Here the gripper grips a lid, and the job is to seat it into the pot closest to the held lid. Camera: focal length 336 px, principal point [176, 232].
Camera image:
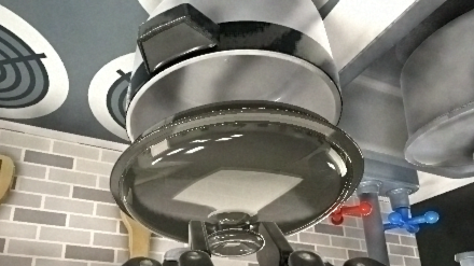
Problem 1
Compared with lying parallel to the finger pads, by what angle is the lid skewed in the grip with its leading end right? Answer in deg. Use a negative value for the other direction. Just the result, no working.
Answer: 0
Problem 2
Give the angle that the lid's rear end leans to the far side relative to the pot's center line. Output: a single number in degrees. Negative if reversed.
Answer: -5
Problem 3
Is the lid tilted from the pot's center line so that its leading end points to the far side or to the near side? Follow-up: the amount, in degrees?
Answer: Far side, 5°
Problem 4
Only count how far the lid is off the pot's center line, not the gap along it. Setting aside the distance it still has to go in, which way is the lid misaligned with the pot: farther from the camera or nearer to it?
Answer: Nearer
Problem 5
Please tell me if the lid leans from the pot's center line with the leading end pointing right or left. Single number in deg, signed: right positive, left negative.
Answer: -2
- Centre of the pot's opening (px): [228, 133]
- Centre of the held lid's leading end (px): [229, 179]
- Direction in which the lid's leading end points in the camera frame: [0.01, -0.92, 0.39]
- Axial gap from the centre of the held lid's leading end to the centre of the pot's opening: 38.3 mm
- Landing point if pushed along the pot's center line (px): [227, 117]
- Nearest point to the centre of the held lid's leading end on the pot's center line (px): [230, 191]
